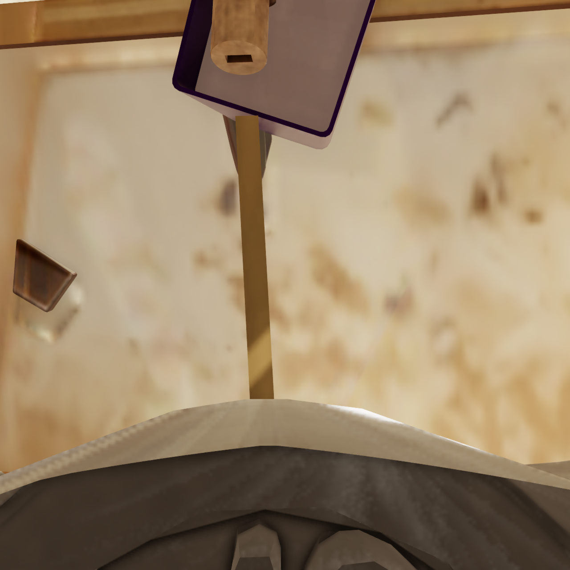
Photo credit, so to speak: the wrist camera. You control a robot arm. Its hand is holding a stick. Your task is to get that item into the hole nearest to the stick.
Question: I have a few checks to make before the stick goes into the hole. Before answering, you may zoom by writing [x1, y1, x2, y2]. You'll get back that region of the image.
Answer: [150, 0, 330, 180]
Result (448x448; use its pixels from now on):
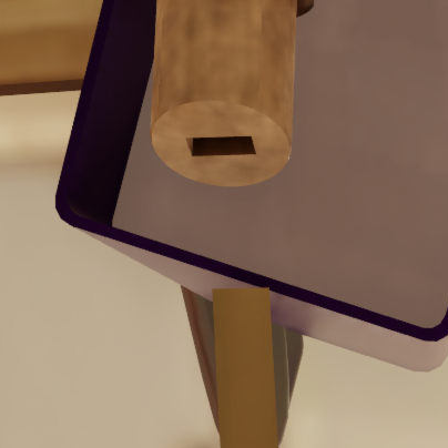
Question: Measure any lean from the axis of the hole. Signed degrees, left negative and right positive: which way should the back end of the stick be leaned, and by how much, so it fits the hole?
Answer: -5°
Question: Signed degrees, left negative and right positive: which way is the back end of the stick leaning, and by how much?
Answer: +5°
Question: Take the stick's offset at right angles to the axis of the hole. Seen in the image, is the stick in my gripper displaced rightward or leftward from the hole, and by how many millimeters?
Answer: Rightward, 4.2 mm
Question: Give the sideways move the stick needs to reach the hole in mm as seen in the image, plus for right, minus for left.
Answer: -4.2 mm
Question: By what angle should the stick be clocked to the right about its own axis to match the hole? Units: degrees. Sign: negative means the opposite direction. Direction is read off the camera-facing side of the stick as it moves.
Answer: -10
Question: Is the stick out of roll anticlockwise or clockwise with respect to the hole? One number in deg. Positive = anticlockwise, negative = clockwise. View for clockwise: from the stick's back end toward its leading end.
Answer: -10
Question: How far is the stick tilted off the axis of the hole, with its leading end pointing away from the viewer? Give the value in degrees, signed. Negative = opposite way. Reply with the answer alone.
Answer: -1
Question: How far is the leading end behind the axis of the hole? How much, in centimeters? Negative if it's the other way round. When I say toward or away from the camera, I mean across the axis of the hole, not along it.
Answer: -0.24
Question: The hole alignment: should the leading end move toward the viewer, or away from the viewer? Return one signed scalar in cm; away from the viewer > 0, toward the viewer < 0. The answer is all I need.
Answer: 0.24
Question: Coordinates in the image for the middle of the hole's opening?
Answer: (221, 146)
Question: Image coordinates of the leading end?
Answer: (240, 292)
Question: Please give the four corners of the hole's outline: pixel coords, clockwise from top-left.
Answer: (185, 138), (251, 136), (256, 154), (192, 156)
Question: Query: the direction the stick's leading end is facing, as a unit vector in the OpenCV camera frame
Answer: [-0.06, -0.99, 0.08]
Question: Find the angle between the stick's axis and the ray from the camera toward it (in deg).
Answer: 64
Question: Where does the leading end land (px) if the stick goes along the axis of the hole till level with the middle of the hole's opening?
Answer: (247, 139)
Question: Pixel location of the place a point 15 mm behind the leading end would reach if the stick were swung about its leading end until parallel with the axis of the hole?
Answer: (237, 383)
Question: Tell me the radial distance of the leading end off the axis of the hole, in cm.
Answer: 0.48
